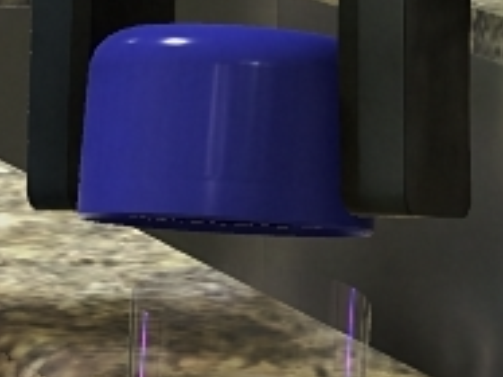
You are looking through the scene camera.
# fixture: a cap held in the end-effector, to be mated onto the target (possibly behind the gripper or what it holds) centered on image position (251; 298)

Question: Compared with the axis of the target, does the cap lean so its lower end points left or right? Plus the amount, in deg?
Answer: 0 degrees
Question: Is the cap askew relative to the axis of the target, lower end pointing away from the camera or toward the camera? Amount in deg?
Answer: toward, 18 degrees
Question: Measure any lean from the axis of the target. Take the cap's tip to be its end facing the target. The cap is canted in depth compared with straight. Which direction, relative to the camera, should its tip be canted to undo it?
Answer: Away from the camera
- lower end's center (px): (225, 227)
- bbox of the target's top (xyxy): [131, 264, 370, 336]
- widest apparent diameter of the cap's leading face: 297 px
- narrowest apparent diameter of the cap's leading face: 13 px
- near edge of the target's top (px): (249, 336)
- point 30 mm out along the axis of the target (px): (267, 20)
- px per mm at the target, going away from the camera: 2.8
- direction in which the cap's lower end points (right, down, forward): [-0.05, 1.00, -0.07]
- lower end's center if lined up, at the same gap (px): (255, 229)
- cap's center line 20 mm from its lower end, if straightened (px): (236, 41)
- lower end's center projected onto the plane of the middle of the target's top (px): (221, 296)
